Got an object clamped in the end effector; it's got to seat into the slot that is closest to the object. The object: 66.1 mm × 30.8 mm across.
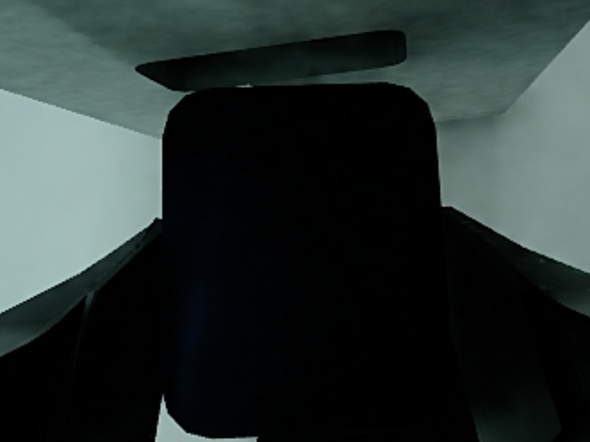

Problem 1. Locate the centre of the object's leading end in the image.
(298, 94)
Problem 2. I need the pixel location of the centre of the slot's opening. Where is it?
(276, 65)
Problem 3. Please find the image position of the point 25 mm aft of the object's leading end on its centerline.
(301, 190)
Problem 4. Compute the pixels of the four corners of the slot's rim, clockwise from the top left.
(124, 65), (406, 26), (406, 64), (177, 94)
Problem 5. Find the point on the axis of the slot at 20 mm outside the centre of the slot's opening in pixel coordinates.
(282, 141)
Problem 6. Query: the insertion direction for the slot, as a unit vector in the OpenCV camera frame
[-0.09, -0.99, 0.15]
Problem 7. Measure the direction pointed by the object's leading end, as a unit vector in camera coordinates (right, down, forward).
[-0.04, -0.99, 0.16]
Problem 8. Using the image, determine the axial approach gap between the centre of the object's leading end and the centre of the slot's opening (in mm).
7.6
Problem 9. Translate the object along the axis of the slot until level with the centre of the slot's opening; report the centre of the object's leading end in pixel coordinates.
(296, 66)
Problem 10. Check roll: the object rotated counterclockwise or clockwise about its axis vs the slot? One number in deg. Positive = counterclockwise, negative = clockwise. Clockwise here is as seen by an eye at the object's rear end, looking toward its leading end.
-10.4
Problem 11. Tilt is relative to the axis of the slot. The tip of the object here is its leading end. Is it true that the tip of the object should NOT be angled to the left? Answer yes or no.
no
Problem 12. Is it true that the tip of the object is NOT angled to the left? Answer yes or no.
yes
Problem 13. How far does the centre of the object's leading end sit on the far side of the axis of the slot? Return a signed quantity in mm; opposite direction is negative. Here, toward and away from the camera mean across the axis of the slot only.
2.3
